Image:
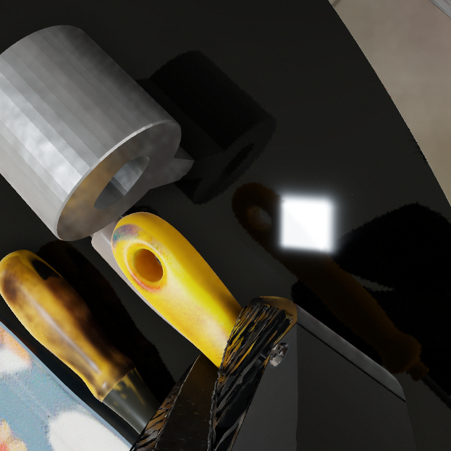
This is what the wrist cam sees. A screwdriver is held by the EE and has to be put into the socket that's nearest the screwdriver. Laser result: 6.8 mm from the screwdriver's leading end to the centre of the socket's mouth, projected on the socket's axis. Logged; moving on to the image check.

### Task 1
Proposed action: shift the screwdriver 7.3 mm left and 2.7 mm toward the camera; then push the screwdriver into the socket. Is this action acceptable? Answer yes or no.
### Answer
No. That move goes the wrong way. Move the screwdriver 7.3 mm right and 2.7 mm toward the camera. Then push it straight in.
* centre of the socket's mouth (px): [122, 183]
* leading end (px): [120, 219]
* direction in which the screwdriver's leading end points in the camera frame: [-0.68, -0.68, 0.29]
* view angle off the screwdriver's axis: 74°
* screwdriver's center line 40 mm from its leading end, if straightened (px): [218, 324]
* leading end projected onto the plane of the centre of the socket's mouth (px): [105, 202]
